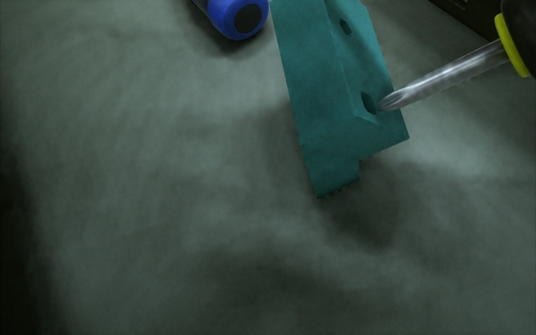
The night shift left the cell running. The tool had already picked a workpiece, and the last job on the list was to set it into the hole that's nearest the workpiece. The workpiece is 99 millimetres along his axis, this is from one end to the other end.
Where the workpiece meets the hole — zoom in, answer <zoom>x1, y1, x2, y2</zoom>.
<zoom>340, 40, 480, 180</zoom>
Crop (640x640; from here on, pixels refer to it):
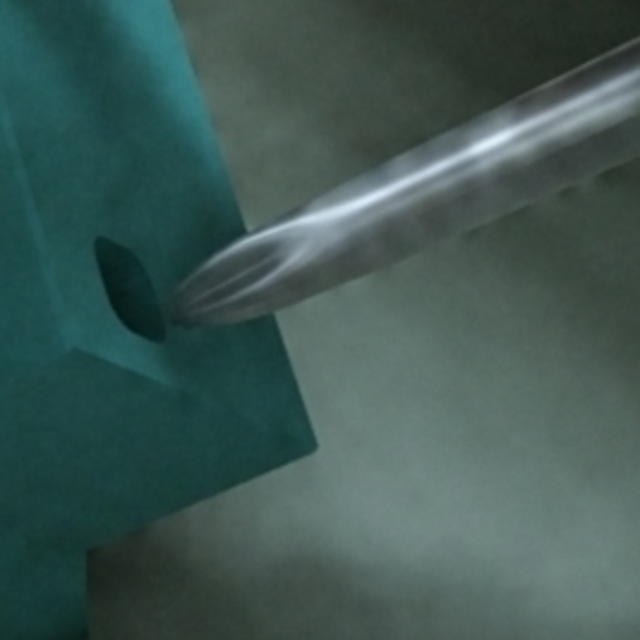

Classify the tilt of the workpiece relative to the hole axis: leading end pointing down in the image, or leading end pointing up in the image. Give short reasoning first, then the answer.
Leading end at (176, 313)
20 mm back along its center line: (463, 177)
If it were straight, that would be at (461, 165)
The difference has a component of 10.7 px down in the image
At about 16.24 px/mm, that's 10.7 / 16.24 = 0.7 mm
Its rear end leans asin(0.7 / 20) = 2° that way, so its leading end points up in the image
So: Up

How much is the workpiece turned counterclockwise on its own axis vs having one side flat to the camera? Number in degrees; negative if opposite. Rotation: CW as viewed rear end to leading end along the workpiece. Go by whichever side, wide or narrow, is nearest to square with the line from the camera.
-19

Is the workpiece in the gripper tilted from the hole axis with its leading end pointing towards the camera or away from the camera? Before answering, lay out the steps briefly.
Leading end at (176, 313)
20 mm back along its center line: (463, 177)
If it were straight, that would be at (461, 165)
The difference has a component of 3.2 px towards the camera
At about 3.6 px/mm, that's 3.2 / 3.6 = 0.9 mm
Its rear end leans asin(0.9 / 20) = 3° that way, so its leading end points away from the camera
So: Away

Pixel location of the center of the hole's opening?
(130, 289)

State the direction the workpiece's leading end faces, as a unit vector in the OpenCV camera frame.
[-0.68, 0.31, 0.67]

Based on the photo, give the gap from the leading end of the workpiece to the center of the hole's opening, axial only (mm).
1.9 mm

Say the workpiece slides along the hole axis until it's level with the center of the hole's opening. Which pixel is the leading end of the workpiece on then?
(152, 325)
